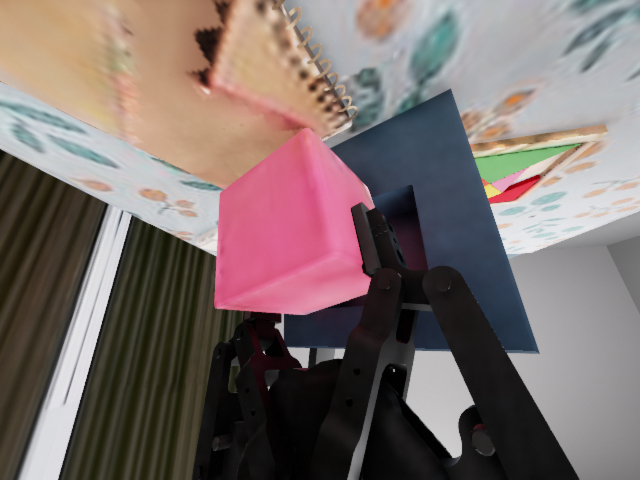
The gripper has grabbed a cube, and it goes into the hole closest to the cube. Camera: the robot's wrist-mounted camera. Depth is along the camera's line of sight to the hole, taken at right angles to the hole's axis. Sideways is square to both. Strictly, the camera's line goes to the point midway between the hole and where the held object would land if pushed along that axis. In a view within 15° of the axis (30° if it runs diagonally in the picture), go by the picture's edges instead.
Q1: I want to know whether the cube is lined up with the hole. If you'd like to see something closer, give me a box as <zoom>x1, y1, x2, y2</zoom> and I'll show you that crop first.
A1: <zoom>220, 90, 490, 360</zoom>
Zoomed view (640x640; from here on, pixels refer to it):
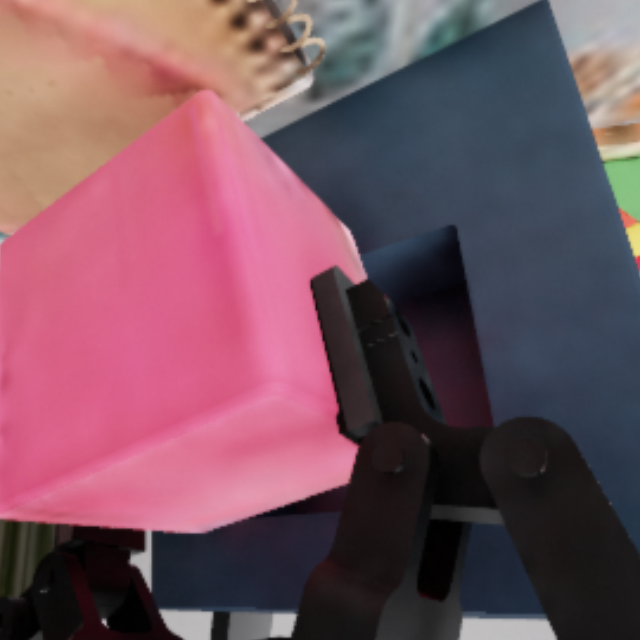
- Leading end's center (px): [276, 381]
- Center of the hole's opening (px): [341, 377]
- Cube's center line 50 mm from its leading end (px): [165, 322]
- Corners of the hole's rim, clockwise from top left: [229, 298], [455, 223], [512, 497], [236, 519]
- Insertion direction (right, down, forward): [0.55, 0.27, 0.79]
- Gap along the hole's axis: 2.3 mm
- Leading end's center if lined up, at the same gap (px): [338, 375]

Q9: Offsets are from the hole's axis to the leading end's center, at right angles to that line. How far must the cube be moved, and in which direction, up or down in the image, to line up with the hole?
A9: 9.9 mm up

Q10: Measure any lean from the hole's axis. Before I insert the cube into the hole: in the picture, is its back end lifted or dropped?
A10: Lifted

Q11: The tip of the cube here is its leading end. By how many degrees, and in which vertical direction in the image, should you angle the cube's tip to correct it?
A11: 1.5° up

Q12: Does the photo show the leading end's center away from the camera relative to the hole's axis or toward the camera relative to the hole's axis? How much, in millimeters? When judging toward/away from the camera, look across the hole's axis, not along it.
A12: Away, 17.2 mm

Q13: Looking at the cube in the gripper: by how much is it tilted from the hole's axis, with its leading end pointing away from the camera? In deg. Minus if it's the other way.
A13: -1.9

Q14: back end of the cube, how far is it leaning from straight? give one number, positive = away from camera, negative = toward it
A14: +1.9°

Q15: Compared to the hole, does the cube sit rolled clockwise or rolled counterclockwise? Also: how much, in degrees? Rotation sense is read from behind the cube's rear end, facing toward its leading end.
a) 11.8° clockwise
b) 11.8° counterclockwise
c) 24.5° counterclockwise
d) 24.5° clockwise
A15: b

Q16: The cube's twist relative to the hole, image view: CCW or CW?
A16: CCW
